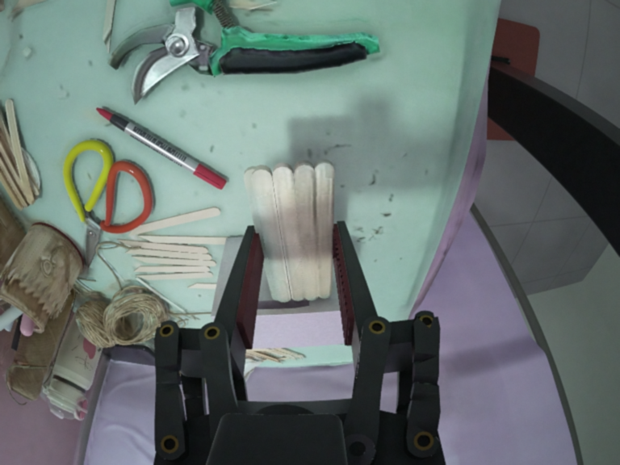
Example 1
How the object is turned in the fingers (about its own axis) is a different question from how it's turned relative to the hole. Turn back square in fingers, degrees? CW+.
+2.6°
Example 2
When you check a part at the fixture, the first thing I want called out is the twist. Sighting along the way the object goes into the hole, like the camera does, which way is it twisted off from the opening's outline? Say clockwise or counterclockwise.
counterclockwise
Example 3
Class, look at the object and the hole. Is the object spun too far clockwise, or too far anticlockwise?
anticlockwise
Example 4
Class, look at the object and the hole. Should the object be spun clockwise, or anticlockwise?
clockwise
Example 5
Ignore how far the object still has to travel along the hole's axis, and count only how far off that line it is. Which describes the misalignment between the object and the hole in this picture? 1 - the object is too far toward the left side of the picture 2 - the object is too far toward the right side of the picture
2
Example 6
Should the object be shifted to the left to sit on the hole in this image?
Yes
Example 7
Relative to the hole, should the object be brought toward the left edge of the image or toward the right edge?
It should be brought toward the left edge.
